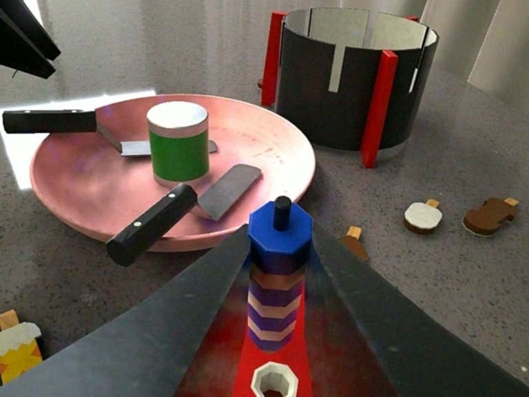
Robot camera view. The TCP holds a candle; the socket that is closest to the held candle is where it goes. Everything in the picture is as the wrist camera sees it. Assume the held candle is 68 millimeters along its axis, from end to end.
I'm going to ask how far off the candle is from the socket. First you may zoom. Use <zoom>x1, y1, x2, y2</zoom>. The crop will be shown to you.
<zoom>180, 187, 390, 397</zoom>
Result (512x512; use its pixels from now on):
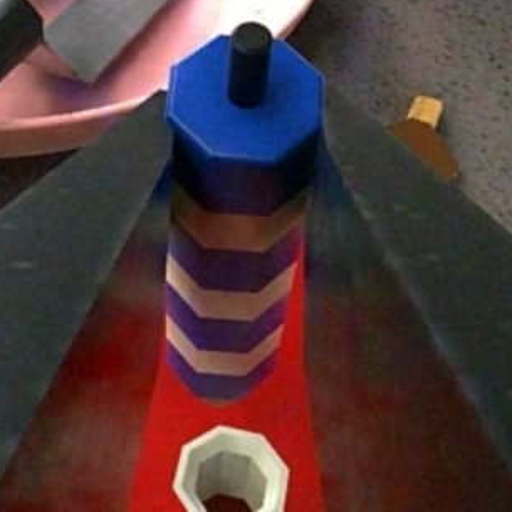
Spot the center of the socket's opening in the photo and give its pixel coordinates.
(231, 478)
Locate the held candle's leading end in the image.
(217, 382)
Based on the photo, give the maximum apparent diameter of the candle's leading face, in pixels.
54 px
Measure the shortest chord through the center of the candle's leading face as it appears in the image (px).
52 px
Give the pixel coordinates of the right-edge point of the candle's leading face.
(244, 386)
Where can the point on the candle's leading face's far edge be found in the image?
(221, 357)
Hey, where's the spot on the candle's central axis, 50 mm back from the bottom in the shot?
(238, 168)
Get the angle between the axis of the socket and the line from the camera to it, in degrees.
30.3°
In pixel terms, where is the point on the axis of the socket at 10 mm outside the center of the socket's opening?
(238, 434)
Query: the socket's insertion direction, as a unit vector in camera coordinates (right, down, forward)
[-0.06, 0.80, 0.59]
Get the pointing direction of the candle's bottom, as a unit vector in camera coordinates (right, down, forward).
[-0.03, 0.63, 0.78]
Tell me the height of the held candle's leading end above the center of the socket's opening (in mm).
14 mm
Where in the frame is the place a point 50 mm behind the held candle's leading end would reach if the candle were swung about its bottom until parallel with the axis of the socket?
(254, 61)
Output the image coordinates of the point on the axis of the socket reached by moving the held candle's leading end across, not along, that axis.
(240, 414)
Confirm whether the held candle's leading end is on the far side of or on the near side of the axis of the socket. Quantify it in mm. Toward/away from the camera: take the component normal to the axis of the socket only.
Far side, 4 mm
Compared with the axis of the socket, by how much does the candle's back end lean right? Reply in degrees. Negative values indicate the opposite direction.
0.0
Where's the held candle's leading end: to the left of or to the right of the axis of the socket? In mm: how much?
Left, 3 mm
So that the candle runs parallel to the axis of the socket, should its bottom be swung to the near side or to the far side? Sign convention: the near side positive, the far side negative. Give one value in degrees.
14.7
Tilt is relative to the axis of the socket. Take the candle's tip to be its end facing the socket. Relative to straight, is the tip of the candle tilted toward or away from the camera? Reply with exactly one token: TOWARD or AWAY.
AWAY
